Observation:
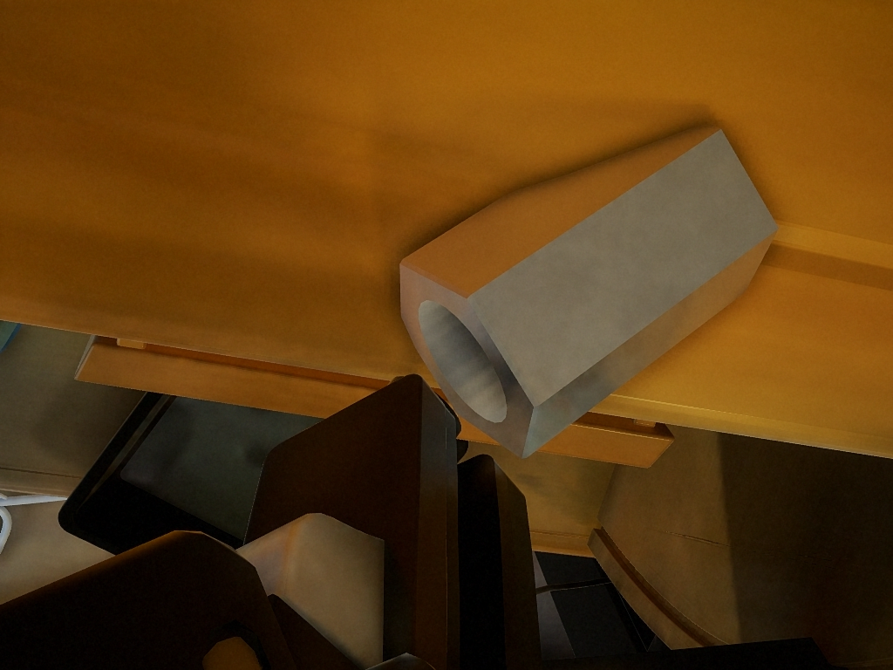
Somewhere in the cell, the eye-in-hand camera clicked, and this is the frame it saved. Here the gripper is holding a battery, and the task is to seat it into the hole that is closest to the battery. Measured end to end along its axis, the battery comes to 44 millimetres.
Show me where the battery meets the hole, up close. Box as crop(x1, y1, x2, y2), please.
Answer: crop(260, 240, 560, 540)
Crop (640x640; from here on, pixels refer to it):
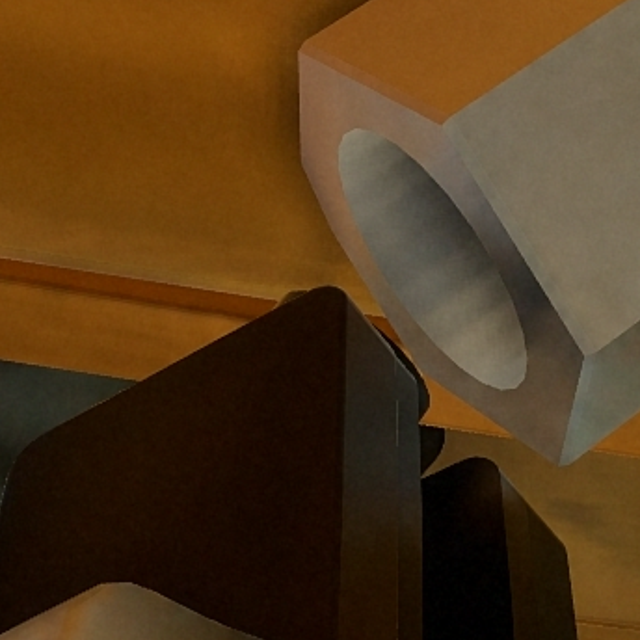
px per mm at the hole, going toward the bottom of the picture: 18.7
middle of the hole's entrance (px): (429, 261)
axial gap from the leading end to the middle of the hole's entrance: 3.8 mm
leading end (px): (357, 350)
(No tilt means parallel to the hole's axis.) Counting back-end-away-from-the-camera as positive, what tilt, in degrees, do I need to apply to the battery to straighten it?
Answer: 7 degrees
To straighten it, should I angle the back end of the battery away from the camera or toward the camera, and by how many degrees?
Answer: Away from the camera, 7 degrees
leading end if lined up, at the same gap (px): (374, 299)
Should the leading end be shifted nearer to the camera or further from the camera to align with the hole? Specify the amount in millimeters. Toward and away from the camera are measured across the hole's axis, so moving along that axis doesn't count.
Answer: nearer, 7.8 mm
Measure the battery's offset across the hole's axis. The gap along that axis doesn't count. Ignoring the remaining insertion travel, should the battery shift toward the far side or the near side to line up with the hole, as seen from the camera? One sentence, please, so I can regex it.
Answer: It should shift toward the near side.
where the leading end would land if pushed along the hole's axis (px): (409, 314)
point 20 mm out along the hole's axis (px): (121, 474)
